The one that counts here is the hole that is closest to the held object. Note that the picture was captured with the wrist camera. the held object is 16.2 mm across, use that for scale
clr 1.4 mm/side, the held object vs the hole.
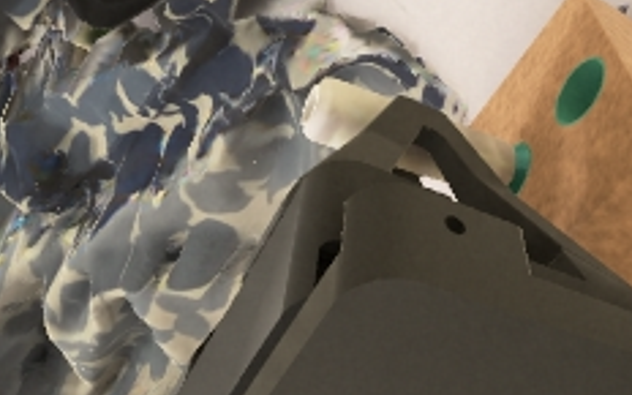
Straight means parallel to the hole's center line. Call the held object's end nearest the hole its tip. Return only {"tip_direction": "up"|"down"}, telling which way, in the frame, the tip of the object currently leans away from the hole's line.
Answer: {"tip_direction": "up"}
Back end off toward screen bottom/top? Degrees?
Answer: Toward screen bottom, 6°
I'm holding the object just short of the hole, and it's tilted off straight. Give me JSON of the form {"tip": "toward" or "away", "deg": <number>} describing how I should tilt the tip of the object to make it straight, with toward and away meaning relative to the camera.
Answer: {"tip": "toward", "deg": 6}
